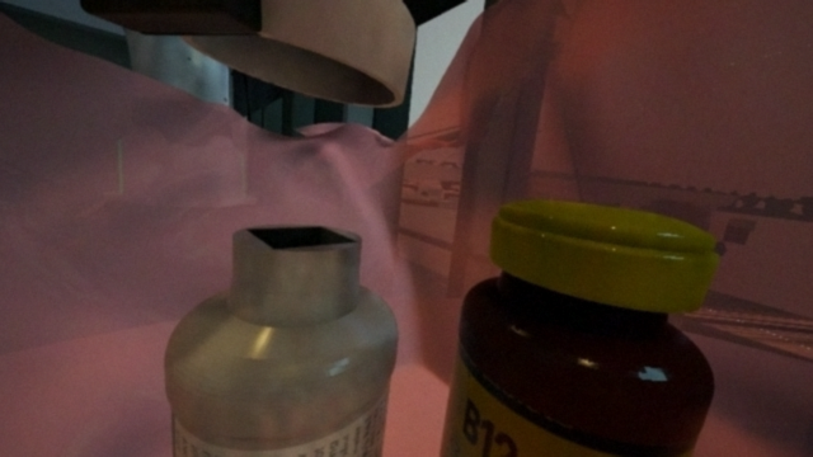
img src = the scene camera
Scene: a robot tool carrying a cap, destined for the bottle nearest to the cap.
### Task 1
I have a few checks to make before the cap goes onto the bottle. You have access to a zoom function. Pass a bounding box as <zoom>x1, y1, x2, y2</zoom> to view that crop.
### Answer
<zoom>40, 0, 490, 450</zoom>
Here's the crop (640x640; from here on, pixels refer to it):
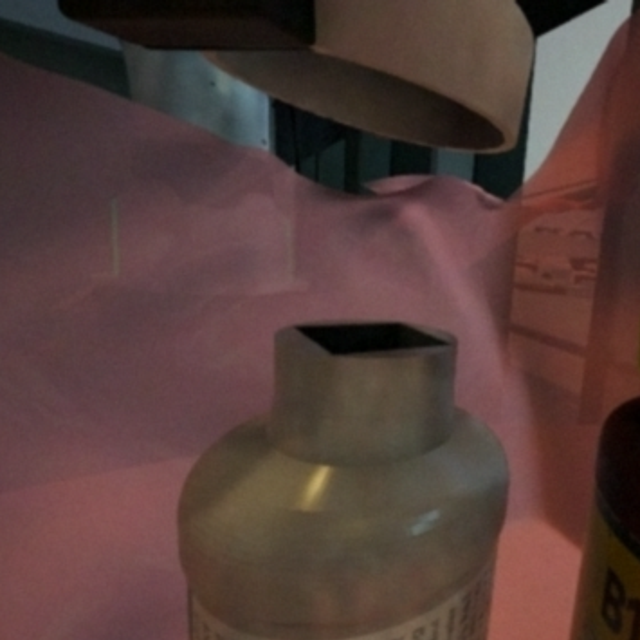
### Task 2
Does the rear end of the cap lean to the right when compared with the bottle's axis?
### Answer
Yes
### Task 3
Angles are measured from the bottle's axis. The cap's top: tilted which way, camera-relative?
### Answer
Toward the camera.
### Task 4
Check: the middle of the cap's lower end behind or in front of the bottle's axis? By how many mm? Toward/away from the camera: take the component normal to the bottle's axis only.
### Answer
In front, 12.2 mm
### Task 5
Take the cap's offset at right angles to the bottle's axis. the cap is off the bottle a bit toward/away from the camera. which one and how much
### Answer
toward, 12.2 mm
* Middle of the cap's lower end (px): (378,110)
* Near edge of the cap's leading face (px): (377,64)
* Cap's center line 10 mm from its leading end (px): (387,29)
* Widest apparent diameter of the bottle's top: 184 px
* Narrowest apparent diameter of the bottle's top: 39 px
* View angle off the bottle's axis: 77.2 degrees
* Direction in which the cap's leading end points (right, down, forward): [-0.20, 0.96, 0.21]
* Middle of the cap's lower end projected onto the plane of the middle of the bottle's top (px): (366,352)
